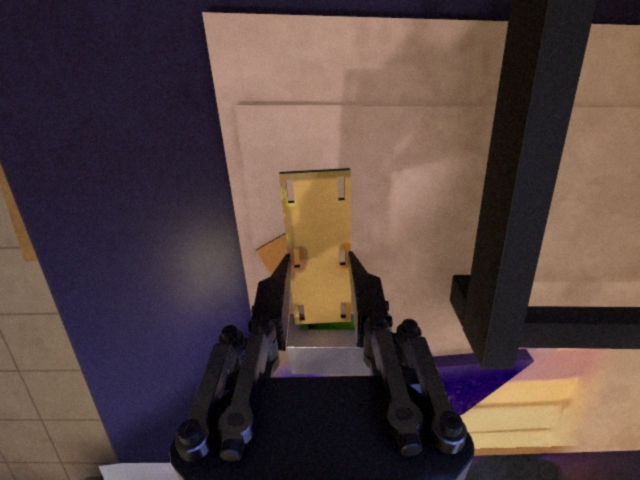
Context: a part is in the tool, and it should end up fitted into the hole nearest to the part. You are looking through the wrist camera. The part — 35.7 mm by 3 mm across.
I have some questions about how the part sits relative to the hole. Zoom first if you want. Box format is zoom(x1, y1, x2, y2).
zoom(210, 140, 440, 370)
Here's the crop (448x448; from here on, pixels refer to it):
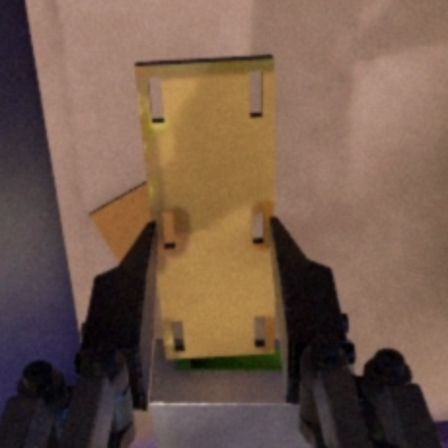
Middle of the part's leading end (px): (220, 353)
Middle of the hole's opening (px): (248, 358)
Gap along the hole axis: 3.3 mm
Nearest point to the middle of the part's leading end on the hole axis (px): (248, 353)
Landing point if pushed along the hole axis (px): (220, 358)
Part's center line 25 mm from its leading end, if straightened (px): (218, 310)
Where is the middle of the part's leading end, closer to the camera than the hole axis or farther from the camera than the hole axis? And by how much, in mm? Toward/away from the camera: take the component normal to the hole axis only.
0.4 mm farther
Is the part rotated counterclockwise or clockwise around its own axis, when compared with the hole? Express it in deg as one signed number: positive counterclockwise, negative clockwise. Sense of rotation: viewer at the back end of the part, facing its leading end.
4
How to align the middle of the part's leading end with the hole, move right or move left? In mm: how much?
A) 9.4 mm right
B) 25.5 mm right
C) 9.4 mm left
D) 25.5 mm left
A
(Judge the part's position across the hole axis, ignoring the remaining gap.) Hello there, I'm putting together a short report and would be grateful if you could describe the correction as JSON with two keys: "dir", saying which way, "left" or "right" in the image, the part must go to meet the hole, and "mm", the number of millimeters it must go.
{"dir": "right", "mm": 9.4}
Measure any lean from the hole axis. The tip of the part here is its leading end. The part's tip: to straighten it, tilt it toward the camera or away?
Away, by 15°.
